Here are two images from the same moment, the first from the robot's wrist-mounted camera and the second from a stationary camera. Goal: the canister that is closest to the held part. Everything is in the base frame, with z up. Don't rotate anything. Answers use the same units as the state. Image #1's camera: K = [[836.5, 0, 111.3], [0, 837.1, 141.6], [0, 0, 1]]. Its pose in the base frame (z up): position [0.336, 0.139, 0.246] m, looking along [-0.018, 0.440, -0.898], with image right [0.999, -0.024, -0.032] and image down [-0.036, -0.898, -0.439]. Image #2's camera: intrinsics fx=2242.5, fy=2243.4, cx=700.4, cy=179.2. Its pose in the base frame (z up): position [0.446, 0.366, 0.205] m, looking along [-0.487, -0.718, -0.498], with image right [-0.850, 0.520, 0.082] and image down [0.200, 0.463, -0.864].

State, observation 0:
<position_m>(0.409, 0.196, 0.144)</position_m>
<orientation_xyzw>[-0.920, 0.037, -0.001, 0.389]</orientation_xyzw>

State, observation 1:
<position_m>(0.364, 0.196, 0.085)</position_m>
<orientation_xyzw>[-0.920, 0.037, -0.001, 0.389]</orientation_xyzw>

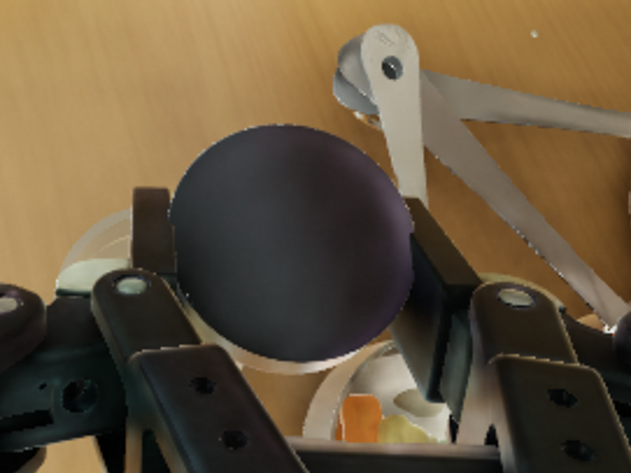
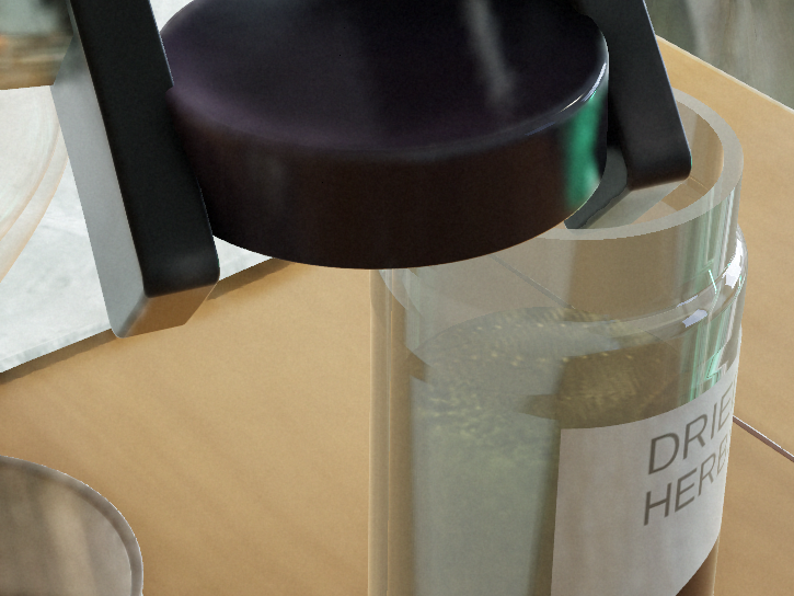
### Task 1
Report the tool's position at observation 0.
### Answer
(0.409, 0.196, 0.144)

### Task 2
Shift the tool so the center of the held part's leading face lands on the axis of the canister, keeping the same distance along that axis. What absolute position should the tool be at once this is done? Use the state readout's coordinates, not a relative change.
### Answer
(0.340, 0.190, 0.085)
